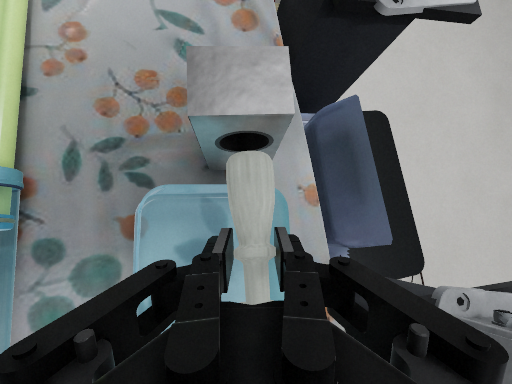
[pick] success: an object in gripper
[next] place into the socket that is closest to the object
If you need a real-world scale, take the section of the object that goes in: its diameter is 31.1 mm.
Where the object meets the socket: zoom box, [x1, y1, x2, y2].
[110, 90, 360, 340]
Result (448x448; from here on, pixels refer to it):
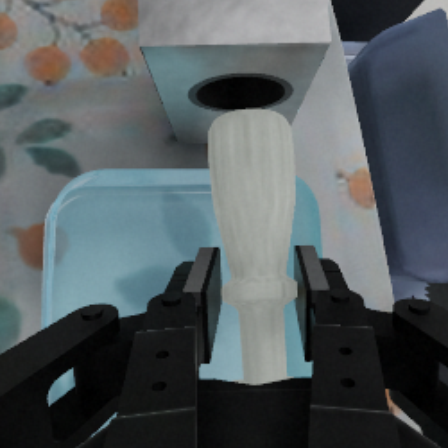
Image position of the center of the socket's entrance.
(240, 94)
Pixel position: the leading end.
(249, 122)
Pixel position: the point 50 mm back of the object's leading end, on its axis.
(257, 258)
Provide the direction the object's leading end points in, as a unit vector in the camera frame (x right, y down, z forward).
[-0.07, -0.97, 0.23]
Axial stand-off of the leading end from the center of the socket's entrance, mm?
10.7 mm
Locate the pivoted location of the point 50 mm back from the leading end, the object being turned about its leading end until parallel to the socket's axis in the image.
(257, 258)
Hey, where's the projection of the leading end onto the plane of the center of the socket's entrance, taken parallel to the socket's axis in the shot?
(247, 94)
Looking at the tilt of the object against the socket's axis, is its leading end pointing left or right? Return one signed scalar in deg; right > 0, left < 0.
0
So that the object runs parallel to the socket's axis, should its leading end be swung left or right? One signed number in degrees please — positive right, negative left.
0
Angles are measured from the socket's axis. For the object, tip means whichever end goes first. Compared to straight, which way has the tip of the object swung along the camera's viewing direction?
Away from the camera
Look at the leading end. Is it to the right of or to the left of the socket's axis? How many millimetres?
right, 2.5 mm
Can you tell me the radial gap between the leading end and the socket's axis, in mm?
2.5 mm
